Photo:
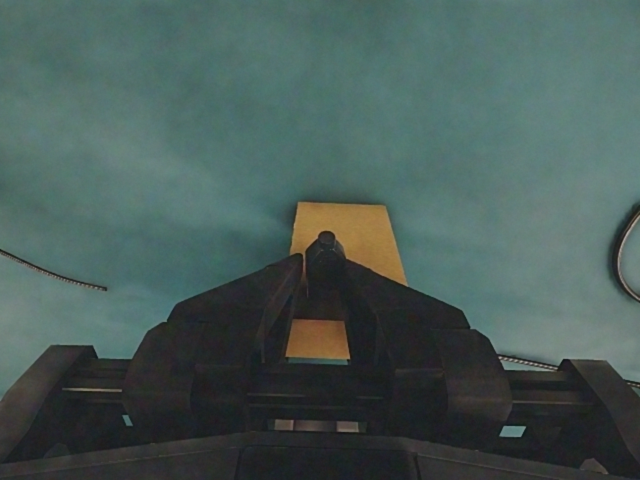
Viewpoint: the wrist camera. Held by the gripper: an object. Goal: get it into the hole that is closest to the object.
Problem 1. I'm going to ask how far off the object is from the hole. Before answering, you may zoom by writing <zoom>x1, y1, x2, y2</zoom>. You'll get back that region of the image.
<zoom>240, 180, 390, 330</zoom>
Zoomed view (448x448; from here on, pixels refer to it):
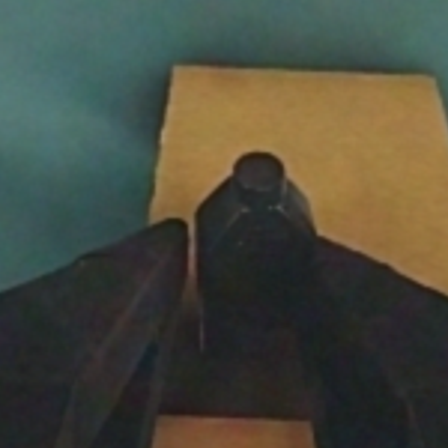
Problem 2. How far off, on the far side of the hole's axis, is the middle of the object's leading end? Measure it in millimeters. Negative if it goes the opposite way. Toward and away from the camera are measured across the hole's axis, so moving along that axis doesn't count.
0
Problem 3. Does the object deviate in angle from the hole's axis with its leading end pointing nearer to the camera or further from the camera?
Further
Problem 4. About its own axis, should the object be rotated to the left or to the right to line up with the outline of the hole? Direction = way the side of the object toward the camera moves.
Left
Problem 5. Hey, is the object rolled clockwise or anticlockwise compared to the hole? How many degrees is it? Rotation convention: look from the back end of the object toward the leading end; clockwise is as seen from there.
11° anticlockwise
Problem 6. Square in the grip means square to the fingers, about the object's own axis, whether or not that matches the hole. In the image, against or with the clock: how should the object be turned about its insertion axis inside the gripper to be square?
with the clock
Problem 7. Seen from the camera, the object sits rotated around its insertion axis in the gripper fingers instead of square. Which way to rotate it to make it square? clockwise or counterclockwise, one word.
clockwise
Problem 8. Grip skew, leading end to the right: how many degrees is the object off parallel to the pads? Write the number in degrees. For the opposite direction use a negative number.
-1
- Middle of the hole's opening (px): (268, 327)
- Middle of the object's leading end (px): (251, 309)
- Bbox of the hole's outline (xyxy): [197, 294, 340, 363]
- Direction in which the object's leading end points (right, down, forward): [-0.02, 0.66, 0.75]
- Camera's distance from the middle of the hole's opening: 17.2 cm
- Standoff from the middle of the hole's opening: 4 mm
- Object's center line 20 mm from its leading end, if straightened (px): (256, 215)
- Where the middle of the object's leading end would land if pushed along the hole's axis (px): (250, 325)
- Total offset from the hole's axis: 3 mm
